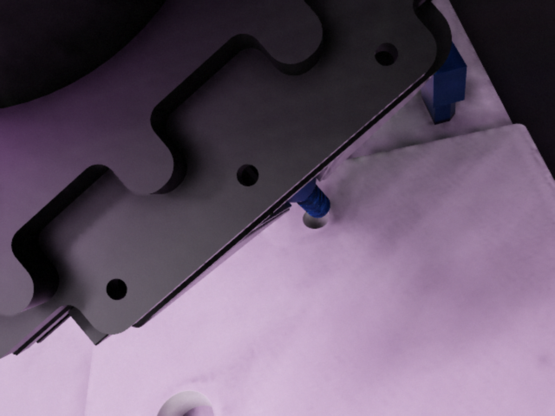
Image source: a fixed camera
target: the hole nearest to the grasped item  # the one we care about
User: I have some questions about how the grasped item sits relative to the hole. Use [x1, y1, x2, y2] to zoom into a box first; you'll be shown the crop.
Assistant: [250, 130, 380, 260]
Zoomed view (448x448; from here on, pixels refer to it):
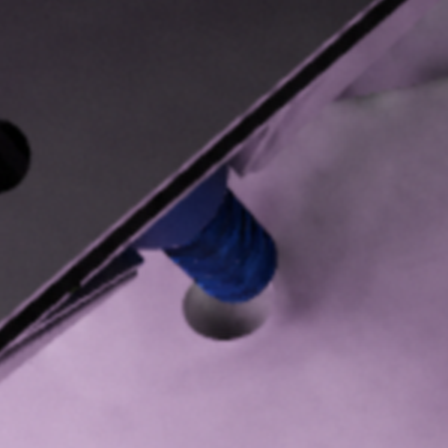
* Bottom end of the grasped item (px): [236, 262]
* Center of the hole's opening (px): [228, 301]
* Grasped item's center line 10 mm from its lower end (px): [200, 224]
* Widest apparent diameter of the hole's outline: 90 px
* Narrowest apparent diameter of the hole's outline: 71 px
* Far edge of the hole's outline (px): [219, 266]
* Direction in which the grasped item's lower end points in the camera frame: [0.38, 0.33, 0.86]
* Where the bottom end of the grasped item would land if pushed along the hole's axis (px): [250, 317]

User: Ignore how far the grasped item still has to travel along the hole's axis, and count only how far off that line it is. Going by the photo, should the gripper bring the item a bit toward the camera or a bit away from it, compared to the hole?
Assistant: A bit away from the camera, 2.5 mm.

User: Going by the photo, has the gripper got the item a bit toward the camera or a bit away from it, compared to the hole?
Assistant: A bit toward the camera, 2.5 mm.

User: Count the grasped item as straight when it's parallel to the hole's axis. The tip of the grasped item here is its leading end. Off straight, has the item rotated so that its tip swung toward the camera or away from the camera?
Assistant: Away from the camera

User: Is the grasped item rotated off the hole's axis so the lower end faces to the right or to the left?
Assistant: Right

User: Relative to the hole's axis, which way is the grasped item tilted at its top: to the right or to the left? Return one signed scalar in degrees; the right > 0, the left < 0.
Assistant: -13

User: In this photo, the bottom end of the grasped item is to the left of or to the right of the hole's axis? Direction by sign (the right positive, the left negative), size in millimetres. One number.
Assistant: 1.7
